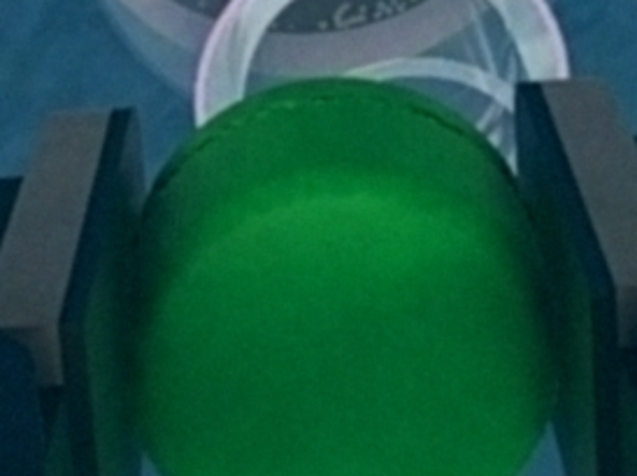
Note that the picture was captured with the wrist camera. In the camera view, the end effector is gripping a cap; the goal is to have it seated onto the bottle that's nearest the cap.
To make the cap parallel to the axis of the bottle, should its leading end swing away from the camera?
No

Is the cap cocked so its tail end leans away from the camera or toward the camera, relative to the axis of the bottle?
Toward

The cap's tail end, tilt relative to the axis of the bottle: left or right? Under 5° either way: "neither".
neither

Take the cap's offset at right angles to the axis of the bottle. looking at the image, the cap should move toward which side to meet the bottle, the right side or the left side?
the right side

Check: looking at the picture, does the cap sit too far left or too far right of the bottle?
Too far left
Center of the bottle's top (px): [409, 197]
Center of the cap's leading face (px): [335, 266]
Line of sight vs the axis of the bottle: 32°
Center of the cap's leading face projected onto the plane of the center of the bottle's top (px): [324, 203]
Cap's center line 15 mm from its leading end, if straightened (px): [357, 387]
